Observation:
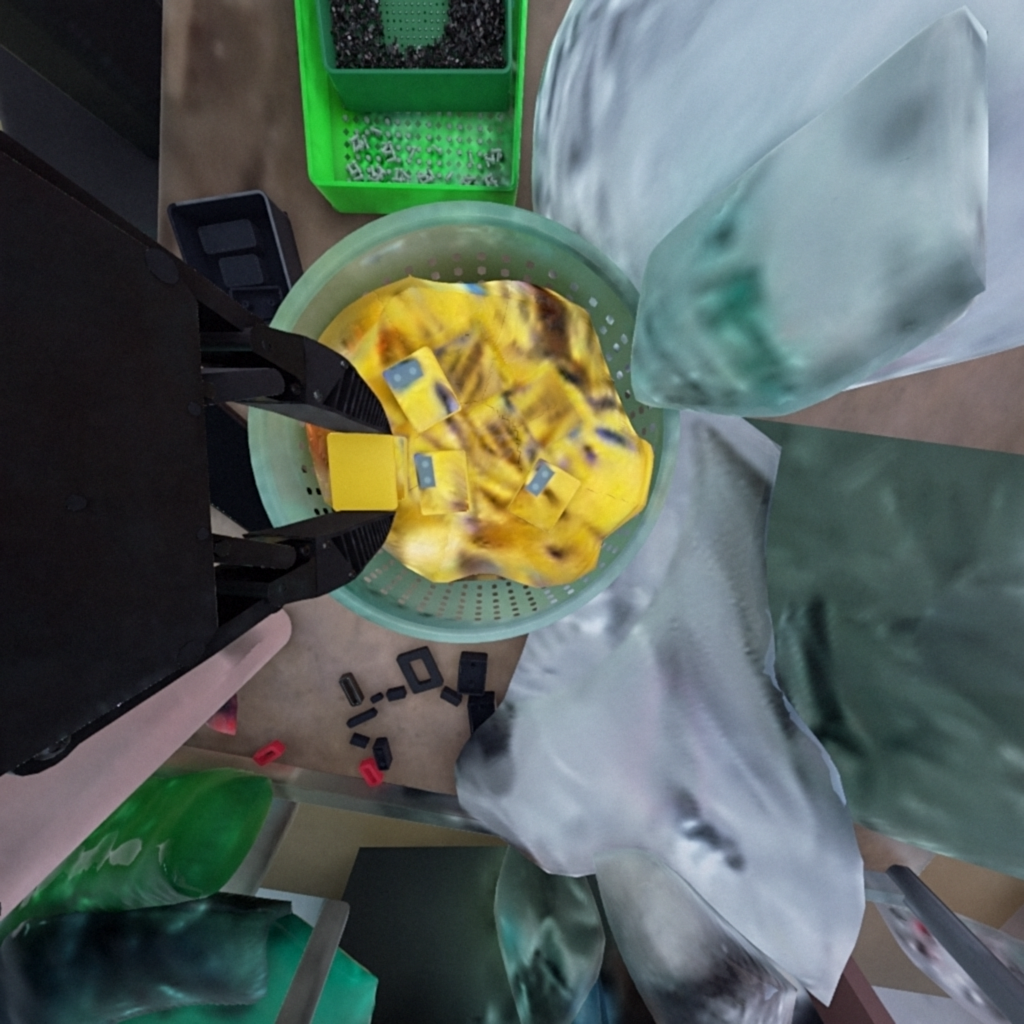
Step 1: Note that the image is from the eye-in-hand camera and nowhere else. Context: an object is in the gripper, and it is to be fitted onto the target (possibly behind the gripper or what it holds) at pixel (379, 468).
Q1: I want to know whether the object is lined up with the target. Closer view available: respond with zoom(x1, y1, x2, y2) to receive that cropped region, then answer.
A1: zoom(310, 380, 440, 510)
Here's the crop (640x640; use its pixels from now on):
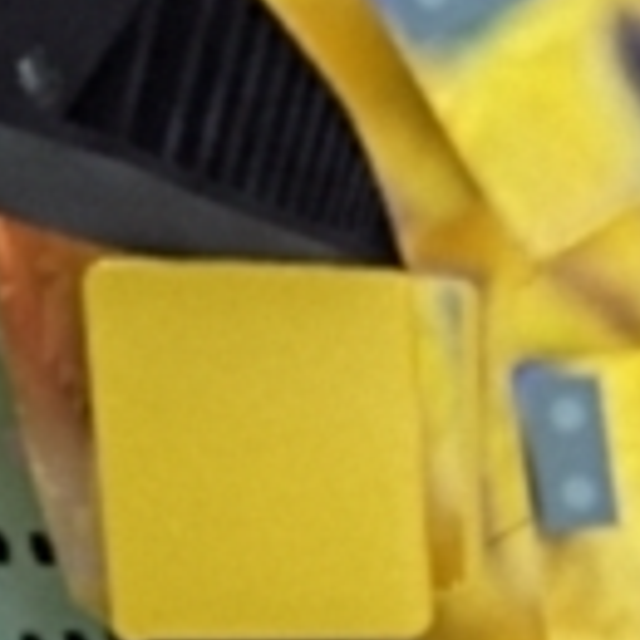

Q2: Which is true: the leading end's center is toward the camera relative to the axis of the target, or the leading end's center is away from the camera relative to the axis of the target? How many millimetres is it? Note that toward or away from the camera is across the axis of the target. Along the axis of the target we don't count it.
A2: Toward, 3.7 mm

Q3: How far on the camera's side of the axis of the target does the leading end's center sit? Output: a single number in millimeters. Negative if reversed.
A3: 3.7

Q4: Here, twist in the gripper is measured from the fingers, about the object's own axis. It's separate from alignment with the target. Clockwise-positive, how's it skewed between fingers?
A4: -2°

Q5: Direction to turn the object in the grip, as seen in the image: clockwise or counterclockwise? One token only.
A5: clockwise

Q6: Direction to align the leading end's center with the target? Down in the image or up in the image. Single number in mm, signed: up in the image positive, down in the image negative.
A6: 0.0

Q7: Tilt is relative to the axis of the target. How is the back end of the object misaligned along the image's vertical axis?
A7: Tilted up

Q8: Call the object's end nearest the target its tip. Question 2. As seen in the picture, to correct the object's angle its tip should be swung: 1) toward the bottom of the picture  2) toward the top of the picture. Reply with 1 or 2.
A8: 2

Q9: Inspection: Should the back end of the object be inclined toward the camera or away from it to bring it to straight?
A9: The back end should be inclined 9° away from the camera.

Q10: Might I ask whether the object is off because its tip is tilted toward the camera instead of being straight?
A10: No

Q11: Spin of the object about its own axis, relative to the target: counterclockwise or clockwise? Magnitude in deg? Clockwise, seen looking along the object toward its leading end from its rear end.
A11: Counterclockwise, 4°
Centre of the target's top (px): x=340, y=434
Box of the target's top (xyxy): [204, 264, 468, 595]
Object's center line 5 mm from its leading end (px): x=260, y=455
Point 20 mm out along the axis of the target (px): x=274, y=454
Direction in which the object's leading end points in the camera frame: [-0.14, -0.14, 0.98]
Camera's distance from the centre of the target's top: 22.2 cm
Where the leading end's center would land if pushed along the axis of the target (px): x=367, y=425
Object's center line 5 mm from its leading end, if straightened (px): x=255, y=460
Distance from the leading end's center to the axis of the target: 3.7 mm
